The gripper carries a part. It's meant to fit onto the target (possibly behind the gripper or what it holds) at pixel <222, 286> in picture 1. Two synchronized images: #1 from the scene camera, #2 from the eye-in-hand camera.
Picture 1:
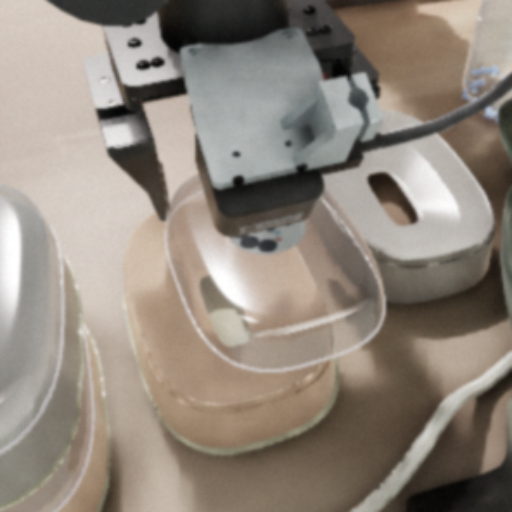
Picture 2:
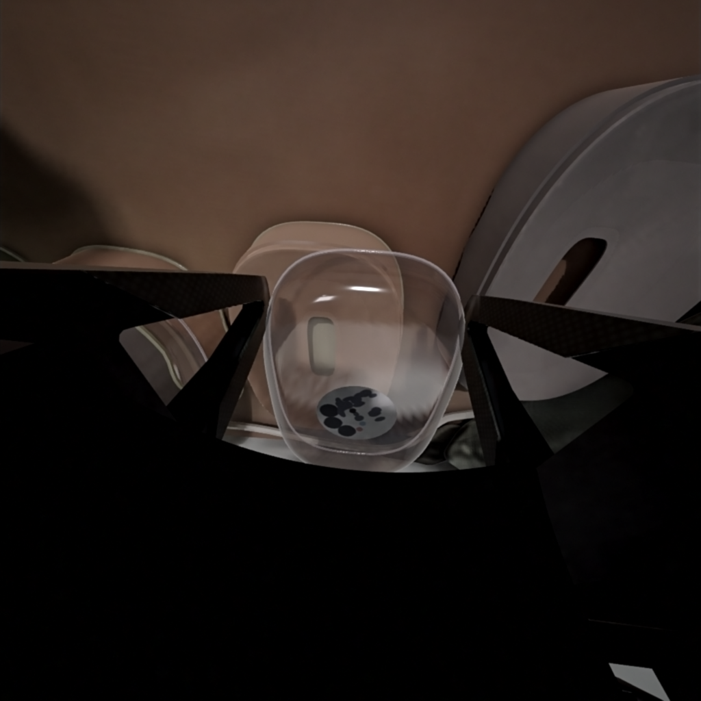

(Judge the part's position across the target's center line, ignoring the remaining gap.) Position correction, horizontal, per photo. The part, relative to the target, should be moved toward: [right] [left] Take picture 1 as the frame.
Left
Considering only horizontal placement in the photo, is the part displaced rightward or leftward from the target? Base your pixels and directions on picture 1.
It's displaced rightward.
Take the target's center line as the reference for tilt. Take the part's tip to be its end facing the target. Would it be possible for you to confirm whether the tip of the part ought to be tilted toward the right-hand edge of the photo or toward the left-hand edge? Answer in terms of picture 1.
It ought to be tilted toward the left-hand edge.
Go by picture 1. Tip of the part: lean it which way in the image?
Left
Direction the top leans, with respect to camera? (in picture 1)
Away from the camera.
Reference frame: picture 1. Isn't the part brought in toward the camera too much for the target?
No
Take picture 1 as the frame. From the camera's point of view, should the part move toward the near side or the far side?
Toward the near side.
